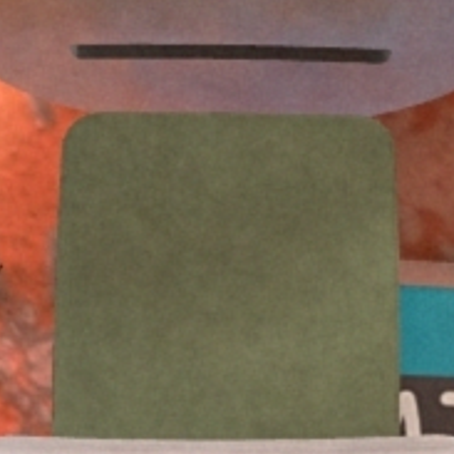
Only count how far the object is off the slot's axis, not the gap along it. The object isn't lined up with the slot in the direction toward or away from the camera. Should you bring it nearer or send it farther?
Farther
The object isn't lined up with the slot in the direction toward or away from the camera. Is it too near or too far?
Too near
